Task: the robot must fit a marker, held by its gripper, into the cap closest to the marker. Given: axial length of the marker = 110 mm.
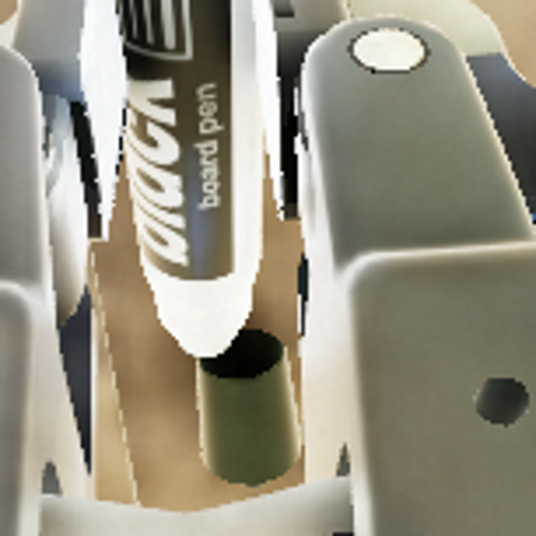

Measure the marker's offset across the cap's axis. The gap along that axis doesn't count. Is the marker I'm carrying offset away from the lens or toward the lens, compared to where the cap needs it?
It's offset toward the lens.
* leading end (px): x=205, y=336

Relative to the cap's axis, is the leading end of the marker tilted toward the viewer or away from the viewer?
away

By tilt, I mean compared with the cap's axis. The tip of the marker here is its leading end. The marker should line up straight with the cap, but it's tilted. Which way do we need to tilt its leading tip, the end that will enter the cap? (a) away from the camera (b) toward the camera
b
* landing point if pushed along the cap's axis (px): x=209, y=368
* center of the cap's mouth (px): x=240, y=354
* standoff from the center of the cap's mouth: 6.7 mm

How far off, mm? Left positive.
5.5 mm

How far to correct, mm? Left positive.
-5.5 mm

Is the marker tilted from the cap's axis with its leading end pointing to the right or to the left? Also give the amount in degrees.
left, 3°
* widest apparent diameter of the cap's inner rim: 86 px
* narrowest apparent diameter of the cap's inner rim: 49 px
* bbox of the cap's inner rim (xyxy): [198, 330, 283, 380]
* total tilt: 25°
